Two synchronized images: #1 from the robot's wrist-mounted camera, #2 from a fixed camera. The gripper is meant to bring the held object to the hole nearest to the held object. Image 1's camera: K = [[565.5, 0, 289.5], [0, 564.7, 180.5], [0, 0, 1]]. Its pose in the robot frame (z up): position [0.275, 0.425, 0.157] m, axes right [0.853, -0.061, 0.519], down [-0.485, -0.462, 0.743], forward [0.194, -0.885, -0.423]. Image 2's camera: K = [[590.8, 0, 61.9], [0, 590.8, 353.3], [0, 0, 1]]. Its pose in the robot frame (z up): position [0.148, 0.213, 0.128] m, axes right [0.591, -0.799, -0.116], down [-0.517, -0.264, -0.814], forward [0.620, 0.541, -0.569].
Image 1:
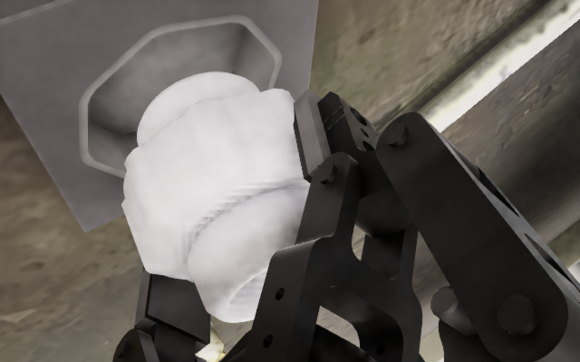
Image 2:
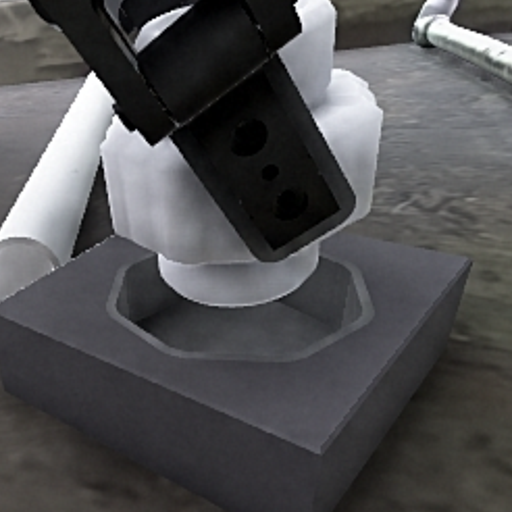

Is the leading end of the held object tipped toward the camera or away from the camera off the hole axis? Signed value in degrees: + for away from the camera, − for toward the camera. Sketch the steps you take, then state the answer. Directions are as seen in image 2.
If it were straight, the held object would be seen about 63° from end-on
It's seen about 58° from end-on
Its rear end leans 63 - 58 = 5° toward the camera, so its leading end points away from the camera
So: 5
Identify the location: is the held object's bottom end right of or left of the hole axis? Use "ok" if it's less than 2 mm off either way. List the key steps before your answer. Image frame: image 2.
Leading end at (236, 267), hole at (232, 288)
Gap along the axis ≈ 6.0 mm
Pushed straight in, it lands at (235, 285)
Its miss has a component of 2.0 px right
Scale that way ≈ 3.57 px/mm
Offset = 2.0 / 3.57 = 0.6 mm
So: ok
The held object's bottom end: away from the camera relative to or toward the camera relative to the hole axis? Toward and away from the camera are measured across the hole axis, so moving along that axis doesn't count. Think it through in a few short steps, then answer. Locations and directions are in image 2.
Image 2: leading end at (236, 267), hole at (232, 288)
Image 1: leading end at (198, 116), hole at (185, 106)
Let g be the gap along the axis, d the offset away from image 2's camera, and s the offset to the right in image 2
s ≈ 0.6 mm
In image 2 it looks 6.1 mm out along the axis: 0.87 g + 0.49 d = 6.1
In image 1 it looks 1.8 mm across the axis (right is positive): 0.97 d + 0.25 s = 1.8
Solving: g = 6.1 mm, d = 1.7 mm
So: Away
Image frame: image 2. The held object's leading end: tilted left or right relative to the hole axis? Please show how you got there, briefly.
Leading end at (236, 267)
10 mm back along its center line: (235, 236)
If it were straight, that would be at (237, 234)
The difference has a component of 2.5 px left
At about 3.77 px/mm, that's 2.5 / 3.77 = 0.7 mm
Its rear end leans asin(0.7 / 10) = 4° that way, so its leading end points right
So: Right
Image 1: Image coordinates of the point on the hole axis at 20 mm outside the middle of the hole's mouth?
(213, 150)
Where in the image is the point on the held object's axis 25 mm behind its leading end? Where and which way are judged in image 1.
(227, 174)
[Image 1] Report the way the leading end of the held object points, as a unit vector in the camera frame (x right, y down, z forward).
[-0.43, -0.77, 0.47]
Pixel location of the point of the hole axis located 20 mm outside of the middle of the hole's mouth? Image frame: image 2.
(236, 223)
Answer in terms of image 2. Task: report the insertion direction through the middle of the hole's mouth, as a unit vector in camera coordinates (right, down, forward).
[0.12, 0.81, 0.57]
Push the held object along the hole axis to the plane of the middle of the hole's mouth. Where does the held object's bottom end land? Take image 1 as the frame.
(190, 104)
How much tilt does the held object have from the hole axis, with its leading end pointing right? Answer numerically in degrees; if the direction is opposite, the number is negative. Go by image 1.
5
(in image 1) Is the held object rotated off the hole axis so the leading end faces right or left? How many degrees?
5 degrees right
